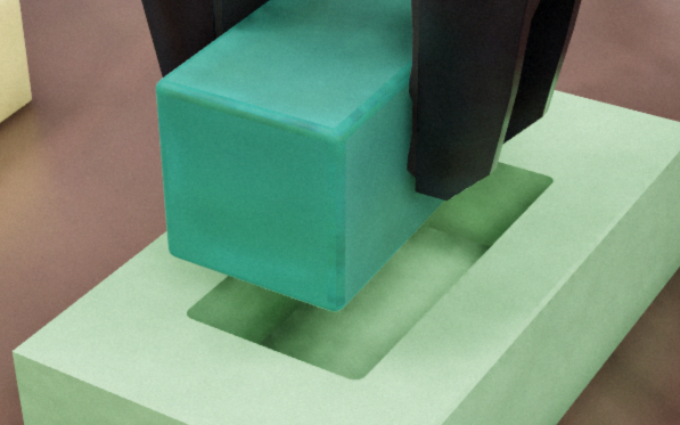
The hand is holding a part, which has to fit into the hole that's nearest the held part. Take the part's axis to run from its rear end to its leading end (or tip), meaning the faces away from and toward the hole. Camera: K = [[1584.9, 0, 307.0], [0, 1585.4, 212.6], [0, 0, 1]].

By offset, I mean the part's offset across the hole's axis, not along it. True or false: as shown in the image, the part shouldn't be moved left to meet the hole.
True
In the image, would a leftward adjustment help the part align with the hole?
No
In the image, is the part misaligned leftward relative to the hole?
Yes
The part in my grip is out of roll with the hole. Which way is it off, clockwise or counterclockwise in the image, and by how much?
Counterclockwise, by 2°.
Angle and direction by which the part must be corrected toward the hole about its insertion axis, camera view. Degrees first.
2° clockwise
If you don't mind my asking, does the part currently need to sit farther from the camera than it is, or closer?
closer
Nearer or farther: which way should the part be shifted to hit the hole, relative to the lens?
Nearer
